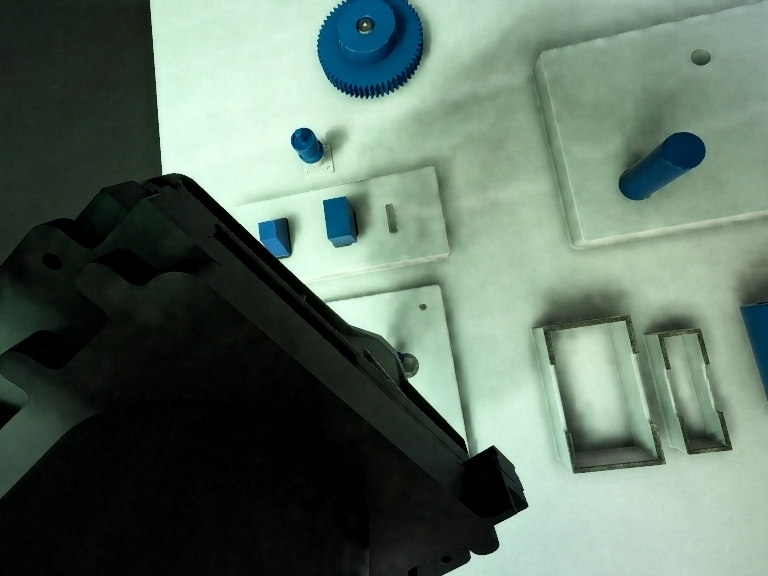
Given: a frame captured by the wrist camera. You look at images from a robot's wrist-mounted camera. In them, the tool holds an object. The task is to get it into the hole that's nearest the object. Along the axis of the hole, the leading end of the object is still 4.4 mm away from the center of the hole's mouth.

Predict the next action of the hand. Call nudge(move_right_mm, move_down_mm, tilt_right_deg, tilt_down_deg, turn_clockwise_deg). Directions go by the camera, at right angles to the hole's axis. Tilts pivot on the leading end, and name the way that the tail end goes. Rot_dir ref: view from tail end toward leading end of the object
nudge(4.6, 3.4, 19, 3, 0)
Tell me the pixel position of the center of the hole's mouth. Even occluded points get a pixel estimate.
[406, 365]
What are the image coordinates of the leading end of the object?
[396, 359]
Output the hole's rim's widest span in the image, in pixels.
18 px
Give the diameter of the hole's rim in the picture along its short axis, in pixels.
17 px
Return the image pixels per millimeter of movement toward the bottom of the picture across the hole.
2.0
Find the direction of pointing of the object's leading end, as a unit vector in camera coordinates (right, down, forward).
[0.44, 0.17, 0.88]
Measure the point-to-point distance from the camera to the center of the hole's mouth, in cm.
19.8 cm
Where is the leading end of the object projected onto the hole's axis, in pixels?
[406, 366]
